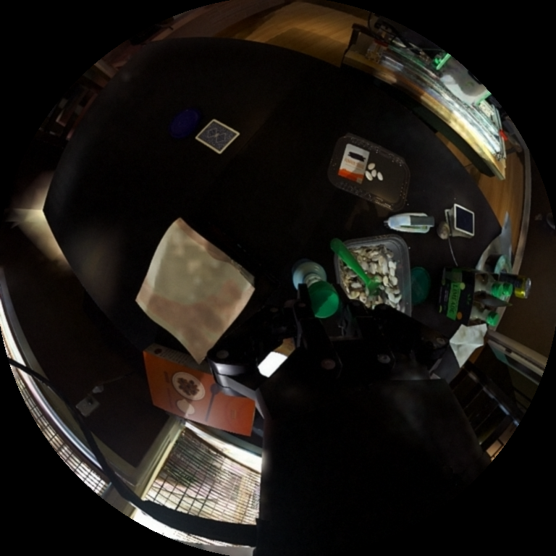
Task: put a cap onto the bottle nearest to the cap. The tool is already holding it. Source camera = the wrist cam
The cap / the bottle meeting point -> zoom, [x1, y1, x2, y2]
[280, 250, 380, 350]
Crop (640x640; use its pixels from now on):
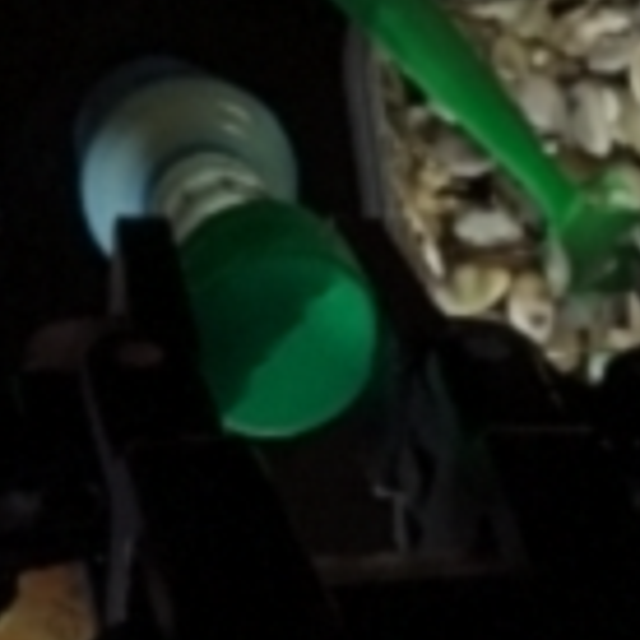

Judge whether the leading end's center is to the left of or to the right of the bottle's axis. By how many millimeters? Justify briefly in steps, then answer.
Leading end at [257, 288], bottle at [232, 247]
Gap along the axis ≈ 44.9 mm
Pushed straight on, it lands at [214, 225]
Its miss has a component of 18.1 px to the left
Scale that way ≈ 5.89 px/mm
Offset = 18.1 / 5.89 = 3.1 mm
=> Left, 3.1 mm

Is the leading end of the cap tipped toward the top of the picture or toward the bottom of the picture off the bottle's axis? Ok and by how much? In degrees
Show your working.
Leading end at [257, 288]
10 mm back along its center line: [270, 318]
If it were straight, that would be at [269, 307]
The difference has a component of 11.7 px toward the bottom of the picture
At about 7.79 px/mm, that's 11.7 / 7.79 = 1.5 mm
Its rear end leans asin(1.5 / 10) = 9° that way, so its leading end points toward the top of the picture
=> Up, 9 degrees

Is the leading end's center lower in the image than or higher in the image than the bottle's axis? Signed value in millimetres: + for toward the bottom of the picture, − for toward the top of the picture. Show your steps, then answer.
Leading end at [257, 288], bottle at [232, 247]
Gap along the axis ≈ 44.9 mm
Pushed straight on, it lands at [214, 225]
Its miss has a component of 21.7 px toward the top of the picture
Scale that way ≈ 5.87 px/mm
Offset = 21.7 / 5.87 = 3.7 mm
=> -3.7
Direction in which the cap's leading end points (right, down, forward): [0.03, -0.30, 0.95]
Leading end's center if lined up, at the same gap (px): [278, 315]
